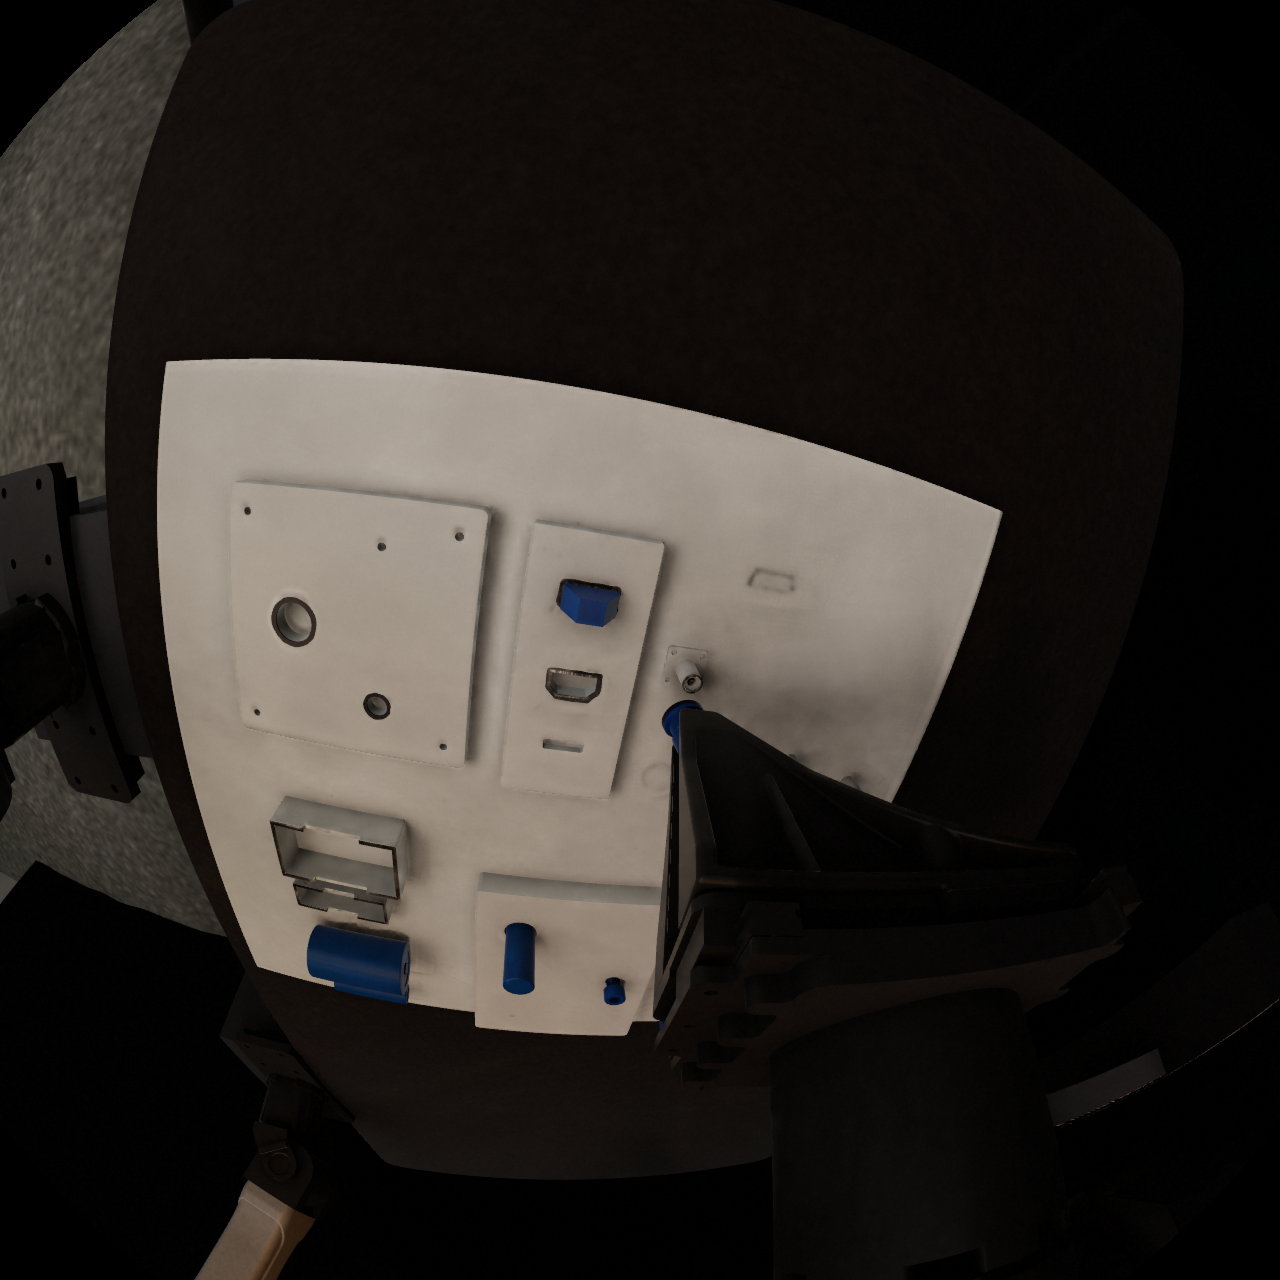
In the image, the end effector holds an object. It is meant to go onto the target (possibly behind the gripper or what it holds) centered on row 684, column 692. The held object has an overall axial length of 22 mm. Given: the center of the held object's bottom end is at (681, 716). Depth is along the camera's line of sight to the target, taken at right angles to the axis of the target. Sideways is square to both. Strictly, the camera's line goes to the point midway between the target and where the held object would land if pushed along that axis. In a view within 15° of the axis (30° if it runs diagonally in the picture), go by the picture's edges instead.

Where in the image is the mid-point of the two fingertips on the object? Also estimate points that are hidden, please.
(696, 728)
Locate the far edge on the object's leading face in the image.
(687, 729)
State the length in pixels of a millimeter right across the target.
2.6
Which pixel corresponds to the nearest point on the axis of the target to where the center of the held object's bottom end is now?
(713, 729)
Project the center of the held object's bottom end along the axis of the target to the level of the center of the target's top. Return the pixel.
(664, 671)
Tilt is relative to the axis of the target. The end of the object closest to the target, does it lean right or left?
It leans left.
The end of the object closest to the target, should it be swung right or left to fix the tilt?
It should be swung right.
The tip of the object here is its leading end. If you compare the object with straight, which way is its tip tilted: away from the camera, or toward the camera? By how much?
Toward the camera, 15 degrees
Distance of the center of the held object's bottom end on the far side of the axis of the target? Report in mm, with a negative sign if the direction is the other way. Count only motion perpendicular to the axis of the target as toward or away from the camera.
-9.9
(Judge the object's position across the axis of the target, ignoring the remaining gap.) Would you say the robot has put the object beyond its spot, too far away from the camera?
No
